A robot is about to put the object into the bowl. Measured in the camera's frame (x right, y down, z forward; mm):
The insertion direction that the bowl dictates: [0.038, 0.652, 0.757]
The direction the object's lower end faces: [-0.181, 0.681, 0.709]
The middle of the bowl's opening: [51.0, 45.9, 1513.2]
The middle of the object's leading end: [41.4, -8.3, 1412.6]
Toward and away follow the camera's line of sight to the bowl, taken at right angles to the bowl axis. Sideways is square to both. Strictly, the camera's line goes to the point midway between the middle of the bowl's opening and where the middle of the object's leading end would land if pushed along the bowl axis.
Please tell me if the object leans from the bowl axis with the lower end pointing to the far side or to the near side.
Near side

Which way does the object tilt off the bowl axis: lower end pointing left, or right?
Left

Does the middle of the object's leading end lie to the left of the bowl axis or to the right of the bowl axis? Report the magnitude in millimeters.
Left, 5.3 mm

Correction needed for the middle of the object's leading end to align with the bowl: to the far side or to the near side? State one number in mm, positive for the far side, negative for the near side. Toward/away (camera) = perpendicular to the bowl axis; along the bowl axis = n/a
24.5
